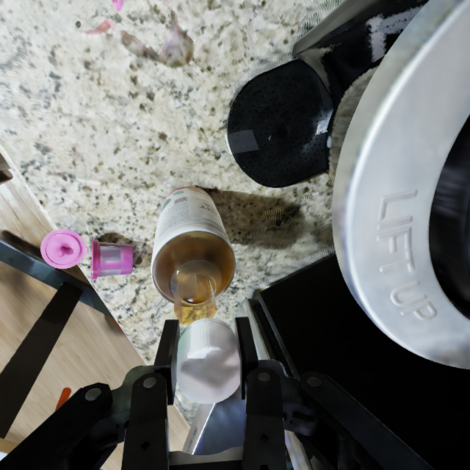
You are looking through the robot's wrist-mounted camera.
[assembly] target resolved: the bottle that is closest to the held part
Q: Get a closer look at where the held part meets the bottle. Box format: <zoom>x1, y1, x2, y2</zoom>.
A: <zoom>130, 250, 280, 400</zoom>
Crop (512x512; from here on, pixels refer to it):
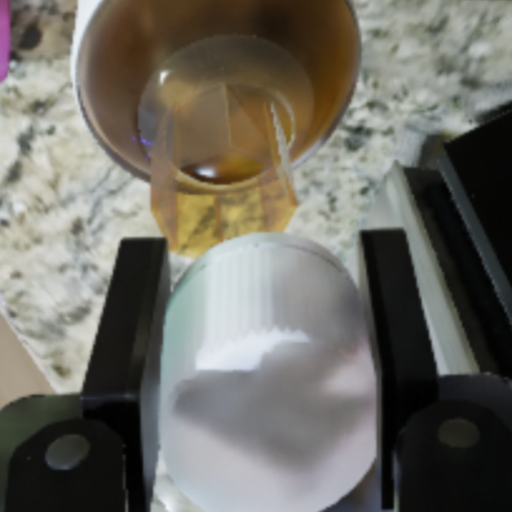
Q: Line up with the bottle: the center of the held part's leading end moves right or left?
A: left
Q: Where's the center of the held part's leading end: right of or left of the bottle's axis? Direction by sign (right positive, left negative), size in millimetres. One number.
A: 4.2
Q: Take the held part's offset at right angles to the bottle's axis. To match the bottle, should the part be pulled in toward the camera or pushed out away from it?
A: Pulled in
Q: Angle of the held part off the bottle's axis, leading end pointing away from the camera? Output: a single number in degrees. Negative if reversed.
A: 7
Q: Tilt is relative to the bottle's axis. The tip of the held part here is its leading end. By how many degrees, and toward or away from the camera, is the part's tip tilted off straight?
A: 7 degrees, away from the camera.
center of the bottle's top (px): (225, 207)
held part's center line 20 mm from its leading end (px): (274, 410)
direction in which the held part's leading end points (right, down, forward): [-0.16, -0.26, 0.95]
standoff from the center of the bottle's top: 26.4 mm
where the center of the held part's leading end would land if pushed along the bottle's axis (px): (250, 217)
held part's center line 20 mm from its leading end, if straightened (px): (277, 423)
